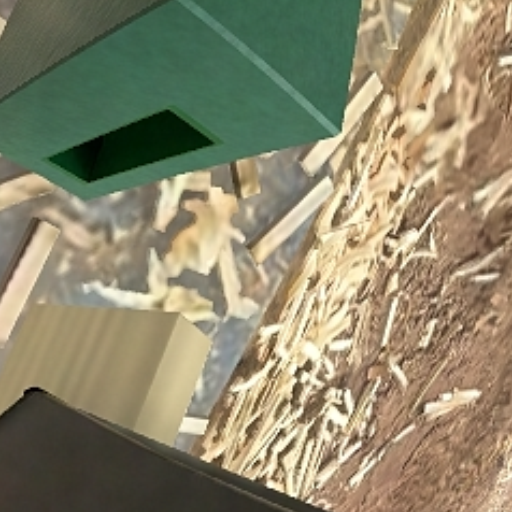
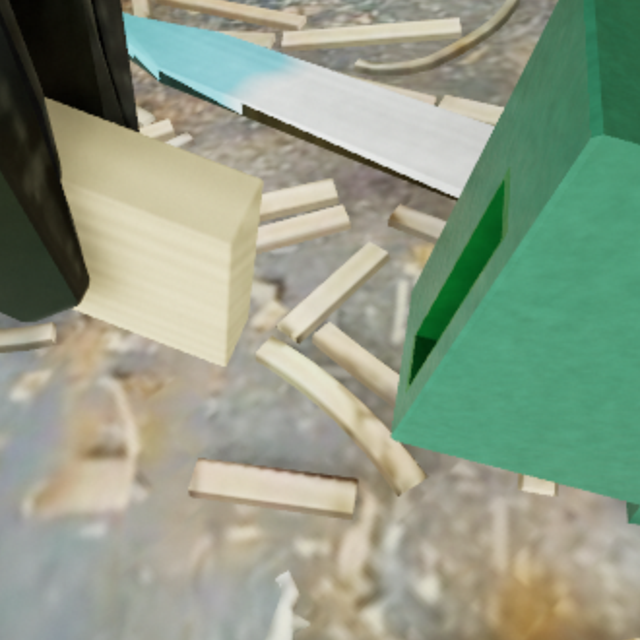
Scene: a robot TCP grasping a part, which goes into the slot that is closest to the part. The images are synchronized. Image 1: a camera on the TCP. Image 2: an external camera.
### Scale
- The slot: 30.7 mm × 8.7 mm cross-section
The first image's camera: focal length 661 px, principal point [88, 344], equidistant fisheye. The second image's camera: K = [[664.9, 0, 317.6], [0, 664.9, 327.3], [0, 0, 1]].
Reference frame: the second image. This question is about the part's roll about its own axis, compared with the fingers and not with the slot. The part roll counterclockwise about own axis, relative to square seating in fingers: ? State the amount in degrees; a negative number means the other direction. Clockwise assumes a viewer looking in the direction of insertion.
-7

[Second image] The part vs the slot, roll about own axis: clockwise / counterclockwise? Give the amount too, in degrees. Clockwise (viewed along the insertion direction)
8° clockwise

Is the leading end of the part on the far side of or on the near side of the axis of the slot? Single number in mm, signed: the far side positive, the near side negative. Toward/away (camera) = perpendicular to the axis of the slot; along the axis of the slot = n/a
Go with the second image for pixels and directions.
-4.9

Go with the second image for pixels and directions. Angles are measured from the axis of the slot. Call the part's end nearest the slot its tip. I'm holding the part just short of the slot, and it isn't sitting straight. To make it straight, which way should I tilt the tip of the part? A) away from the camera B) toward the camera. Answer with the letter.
A

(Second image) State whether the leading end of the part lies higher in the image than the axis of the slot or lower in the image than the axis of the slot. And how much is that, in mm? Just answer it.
5.4 mm lower

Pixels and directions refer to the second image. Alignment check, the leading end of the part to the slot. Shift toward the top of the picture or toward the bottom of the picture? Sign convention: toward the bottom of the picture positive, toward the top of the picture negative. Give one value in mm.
-5.4

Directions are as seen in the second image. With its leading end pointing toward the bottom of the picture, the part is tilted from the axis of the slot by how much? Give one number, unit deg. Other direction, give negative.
6
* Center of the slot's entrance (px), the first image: [122, 151]
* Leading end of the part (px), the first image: [114, 319]
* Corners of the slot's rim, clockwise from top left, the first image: [45, 158], [167, 108], [216, 143], [87, 183]
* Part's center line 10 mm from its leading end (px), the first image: [87, 384]
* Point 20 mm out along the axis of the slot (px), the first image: [79, 276]
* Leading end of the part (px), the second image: [242, 288]
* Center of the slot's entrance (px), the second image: [450, 295]
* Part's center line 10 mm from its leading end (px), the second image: [157, 256]
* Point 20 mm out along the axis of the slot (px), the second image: [286, 251]
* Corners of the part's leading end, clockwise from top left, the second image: [264, 178], [249, 316], [225, 368], [231, 247]
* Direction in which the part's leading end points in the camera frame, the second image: [0.93, 0.36, -0.01]
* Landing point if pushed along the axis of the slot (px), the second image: [447, 343]
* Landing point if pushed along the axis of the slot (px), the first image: [161, 174]
